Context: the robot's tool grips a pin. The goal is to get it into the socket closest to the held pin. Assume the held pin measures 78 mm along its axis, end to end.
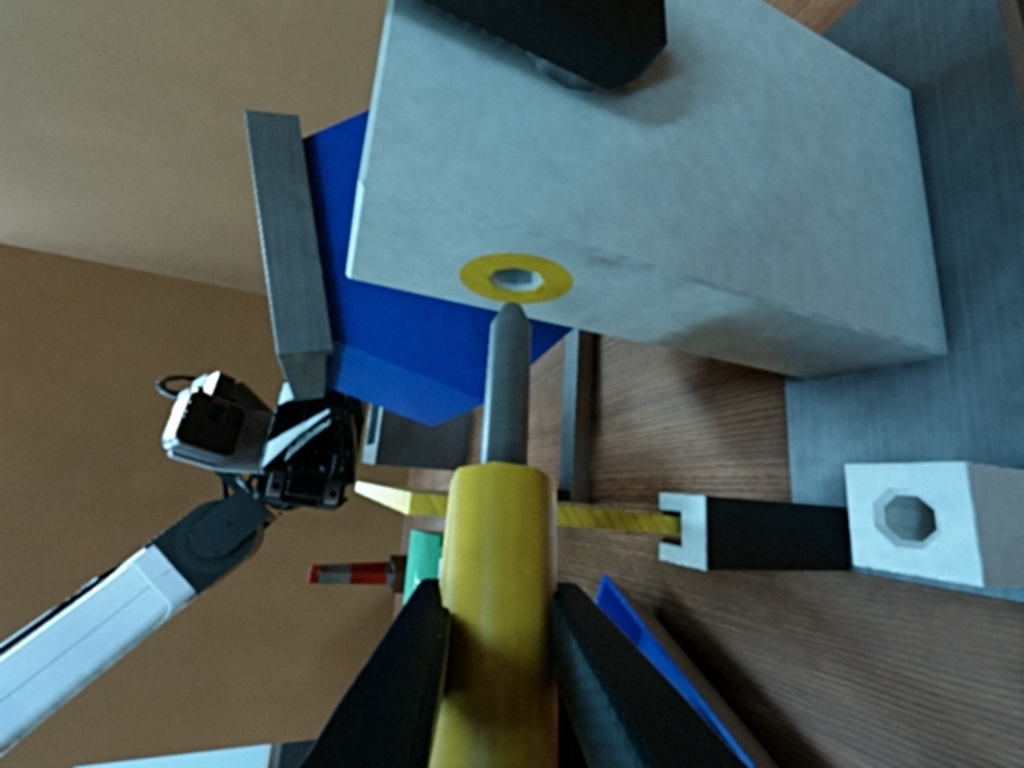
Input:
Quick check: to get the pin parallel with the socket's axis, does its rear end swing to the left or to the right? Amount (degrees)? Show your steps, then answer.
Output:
Leading end at (512, 307)
50 mm back along its center line: (498, 570)
If it were straight, that would be at (492, 569)
The difference has a component of 5.0 px to the right
At about 6.13 px/mm, that's 5.0 / 6.13 = 0.8 mm
Its rear end leans asin(0.8 / 50) = 1° that way, so its leading end points to the left
So: 1° left
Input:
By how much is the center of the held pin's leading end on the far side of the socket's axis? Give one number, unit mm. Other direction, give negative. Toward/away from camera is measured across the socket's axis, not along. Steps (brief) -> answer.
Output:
Leading end at (512, 307), socket at (515, 281)
Gap along the axis ≈ 10.3 mm
Pushed straight in, it lands at (515, 261)
Its miss has a component of 19.8 px nearer to the camera
Scale that way ≈ 2.12 px/mm
Offset = 19.8 / 2.12 = 9.3 mm
So: -9.3
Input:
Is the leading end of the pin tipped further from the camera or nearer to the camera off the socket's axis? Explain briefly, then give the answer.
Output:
If it were straight, the pin would be seen about 68° from end-on
It's seen about 50° from end-on
Its rear end leans 68 - 50 = 18° nearer to the camera, so its leading end points further from the camera
So: further
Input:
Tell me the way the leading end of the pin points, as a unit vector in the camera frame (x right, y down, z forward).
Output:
[0.04, -0.86, 0.51]
